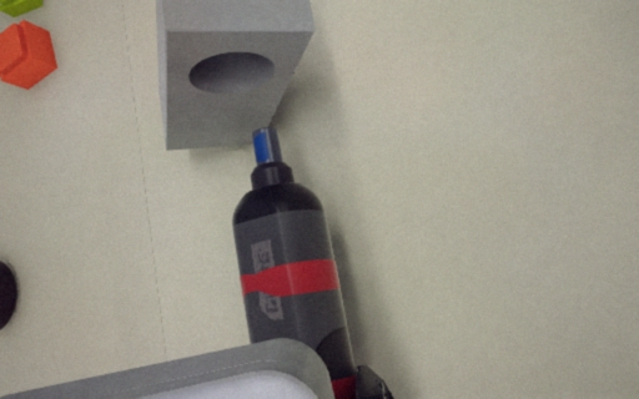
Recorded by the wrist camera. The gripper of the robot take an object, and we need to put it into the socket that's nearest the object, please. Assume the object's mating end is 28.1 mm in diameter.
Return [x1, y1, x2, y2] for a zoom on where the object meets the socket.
[60, 0, 440, 380]
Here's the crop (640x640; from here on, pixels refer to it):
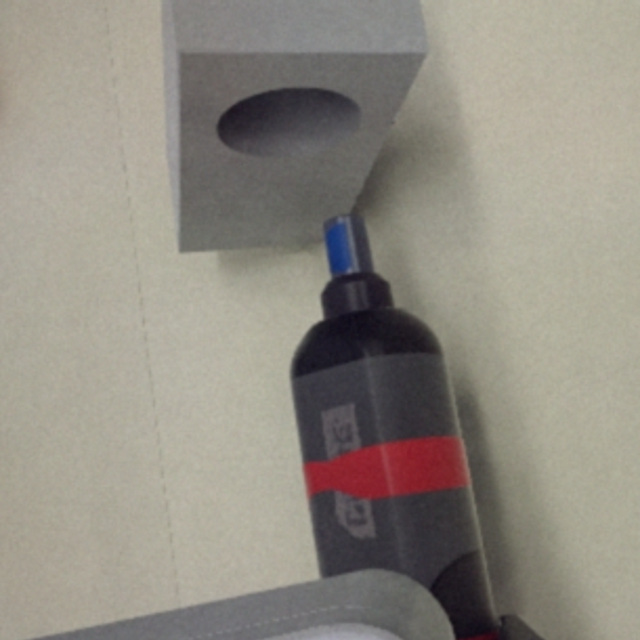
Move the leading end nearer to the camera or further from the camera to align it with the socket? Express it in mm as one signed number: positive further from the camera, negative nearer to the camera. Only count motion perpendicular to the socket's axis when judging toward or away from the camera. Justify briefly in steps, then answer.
Leading end at (343, 222), socket at (290, 125)
Gap along the axis ≈ 21.0 mm
Pushed straight in, it lands at (329, 140)
Its miss has a component of 19.6 px further from the camera
Scale that way ≈ 2.01 px/mm
Offset = 19.6 / 2.01 = 9.8 mm
=> -9.8
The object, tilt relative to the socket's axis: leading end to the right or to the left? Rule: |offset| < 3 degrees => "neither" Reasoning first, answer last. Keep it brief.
Leading end at (343, 222)
50 mm back along its center line: (380, 434)
If it were straight, that would be at (379, 435)
The difference has a component of 0.8 px to the right
At about 4.57 px/mm, that's 0.8 / 4.57 = 0.2 mm
Its tail end leans asin(0.2 / 50) = 0° that way
=> neither
